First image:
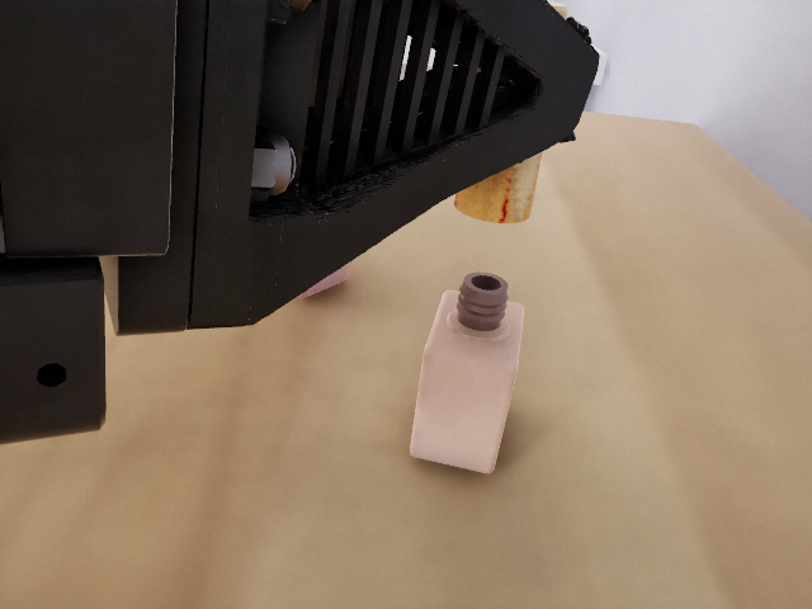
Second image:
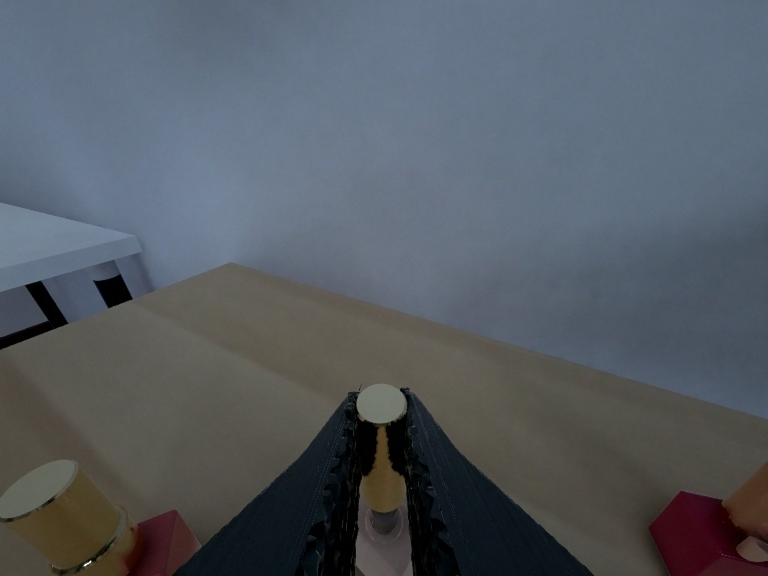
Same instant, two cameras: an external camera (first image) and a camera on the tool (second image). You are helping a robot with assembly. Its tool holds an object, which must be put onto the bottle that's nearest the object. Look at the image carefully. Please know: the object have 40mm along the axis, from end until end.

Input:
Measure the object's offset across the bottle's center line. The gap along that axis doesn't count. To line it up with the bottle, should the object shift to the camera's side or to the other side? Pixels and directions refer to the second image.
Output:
the other side
